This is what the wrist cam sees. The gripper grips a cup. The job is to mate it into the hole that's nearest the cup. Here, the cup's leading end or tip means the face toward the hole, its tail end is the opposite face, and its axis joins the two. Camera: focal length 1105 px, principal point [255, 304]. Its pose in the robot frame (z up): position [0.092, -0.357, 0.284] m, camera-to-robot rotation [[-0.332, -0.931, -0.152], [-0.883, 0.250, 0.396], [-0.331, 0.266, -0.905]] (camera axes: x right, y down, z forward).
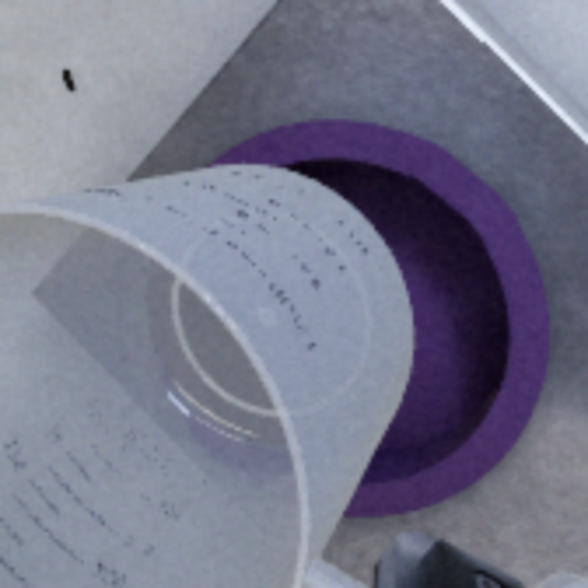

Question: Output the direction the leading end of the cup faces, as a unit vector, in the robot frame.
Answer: [-0.01, -0.07, -1.00]

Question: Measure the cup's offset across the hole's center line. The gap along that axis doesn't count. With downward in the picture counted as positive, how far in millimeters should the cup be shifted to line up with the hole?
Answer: +3.2 mm

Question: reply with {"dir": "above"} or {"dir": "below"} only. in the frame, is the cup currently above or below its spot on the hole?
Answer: {"dir": "above"}

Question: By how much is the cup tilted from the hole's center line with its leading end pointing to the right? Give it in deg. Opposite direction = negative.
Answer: 4

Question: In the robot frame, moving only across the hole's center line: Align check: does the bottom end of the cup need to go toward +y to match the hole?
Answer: No

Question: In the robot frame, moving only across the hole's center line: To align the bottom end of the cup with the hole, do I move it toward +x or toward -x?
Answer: -x

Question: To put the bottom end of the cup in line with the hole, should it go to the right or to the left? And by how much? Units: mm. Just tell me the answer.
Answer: Right, 13.7 mm

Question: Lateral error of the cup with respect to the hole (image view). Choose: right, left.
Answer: Left

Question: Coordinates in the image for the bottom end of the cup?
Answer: [269, 315]

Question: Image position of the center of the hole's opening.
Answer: [337, 328]

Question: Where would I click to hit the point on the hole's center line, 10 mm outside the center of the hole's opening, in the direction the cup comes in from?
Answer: [324, 342]

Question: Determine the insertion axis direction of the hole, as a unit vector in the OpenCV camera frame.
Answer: [0.33, -0.27, 0.91]

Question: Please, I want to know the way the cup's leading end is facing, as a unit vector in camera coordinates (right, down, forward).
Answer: [0.39, -0.27, 0.88]

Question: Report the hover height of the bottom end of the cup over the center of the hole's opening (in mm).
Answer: 5.7 mm

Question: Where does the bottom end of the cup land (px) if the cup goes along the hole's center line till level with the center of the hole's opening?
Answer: [277, 308]

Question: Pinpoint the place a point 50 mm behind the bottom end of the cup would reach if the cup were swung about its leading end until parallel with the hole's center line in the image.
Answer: [178, 393]
